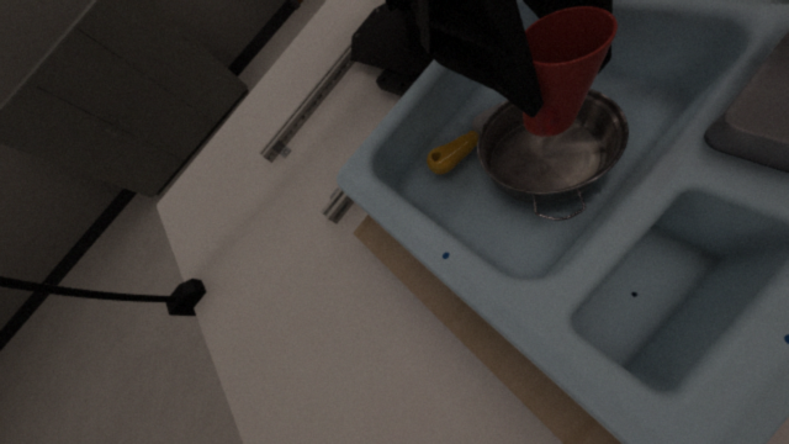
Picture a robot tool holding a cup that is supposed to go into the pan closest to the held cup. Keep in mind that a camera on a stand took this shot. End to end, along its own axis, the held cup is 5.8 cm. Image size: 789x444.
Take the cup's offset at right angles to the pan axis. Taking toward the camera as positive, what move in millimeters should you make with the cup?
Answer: -1.7 mm
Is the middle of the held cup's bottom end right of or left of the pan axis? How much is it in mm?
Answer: right, 0.9 mm
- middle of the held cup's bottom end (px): (548, 119)
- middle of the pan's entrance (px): (544, 136)
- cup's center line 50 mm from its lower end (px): (561, 50)
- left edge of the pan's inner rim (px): (480, 137)
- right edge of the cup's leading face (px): (574, 118)
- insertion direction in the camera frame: [0.40, 0.35, 0.84]
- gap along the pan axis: 20.8 mm
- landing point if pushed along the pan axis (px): (545, 138)
